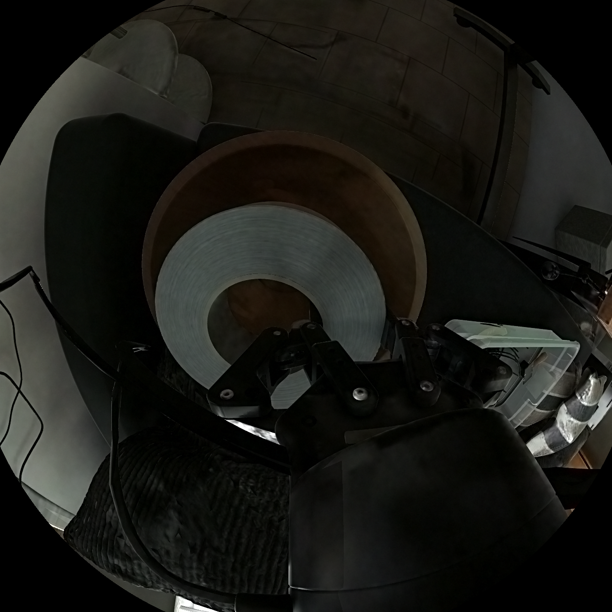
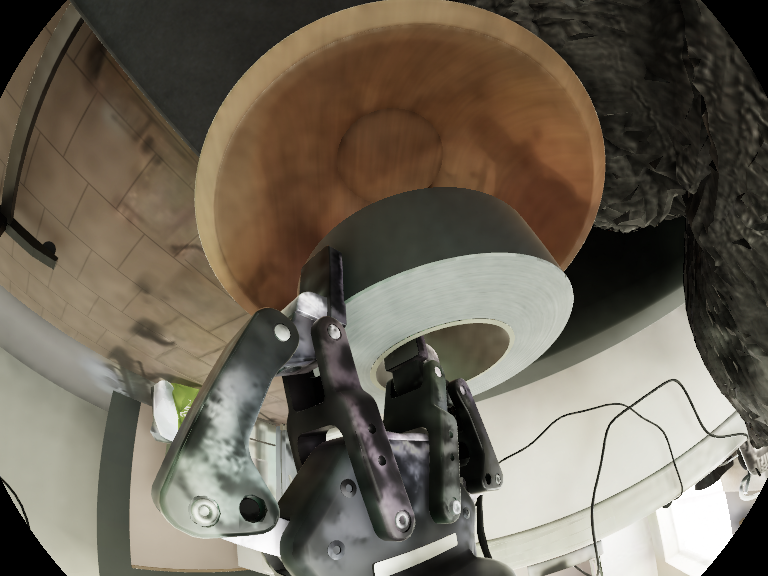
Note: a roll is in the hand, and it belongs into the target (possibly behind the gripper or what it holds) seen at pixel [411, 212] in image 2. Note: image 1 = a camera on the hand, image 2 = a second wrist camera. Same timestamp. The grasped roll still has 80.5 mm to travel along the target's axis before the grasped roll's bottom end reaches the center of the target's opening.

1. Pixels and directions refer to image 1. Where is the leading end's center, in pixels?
(272, 300)
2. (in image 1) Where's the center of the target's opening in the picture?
(281, 280)
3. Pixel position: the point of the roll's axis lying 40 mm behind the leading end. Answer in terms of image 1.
(265, 327)
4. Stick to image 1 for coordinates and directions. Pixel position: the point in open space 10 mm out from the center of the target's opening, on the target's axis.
(280, 284)
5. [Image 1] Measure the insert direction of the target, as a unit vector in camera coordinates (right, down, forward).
[-0.02, -0.44, 0.90]
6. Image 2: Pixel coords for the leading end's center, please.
(423, 297)
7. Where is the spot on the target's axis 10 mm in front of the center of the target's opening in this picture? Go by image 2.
(414, 219)
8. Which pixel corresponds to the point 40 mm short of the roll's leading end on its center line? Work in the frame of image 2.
(440, 351)
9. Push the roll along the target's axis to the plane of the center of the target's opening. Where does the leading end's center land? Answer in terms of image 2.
(400, 221)
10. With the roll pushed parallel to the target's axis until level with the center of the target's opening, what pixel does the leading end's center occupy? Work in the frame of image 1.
(280, 270)
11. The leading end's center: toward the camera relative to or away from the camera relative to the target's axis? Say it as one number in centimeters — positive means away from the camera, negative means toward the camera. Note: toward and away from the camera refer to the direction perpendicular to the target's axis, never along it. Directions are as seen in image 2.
0.56
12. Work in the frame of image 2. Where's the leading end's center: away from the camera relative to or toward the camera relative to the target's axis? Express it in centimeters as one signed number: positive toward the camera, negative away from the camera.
-0.56
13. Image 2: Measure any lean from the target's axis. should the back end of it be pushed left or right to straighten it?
left
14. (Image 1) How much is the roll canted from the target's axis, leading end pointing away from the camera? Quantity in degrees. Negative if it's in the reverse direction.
-2
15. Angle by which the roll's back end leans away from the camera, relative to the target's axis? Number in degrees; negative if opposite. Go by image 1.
2
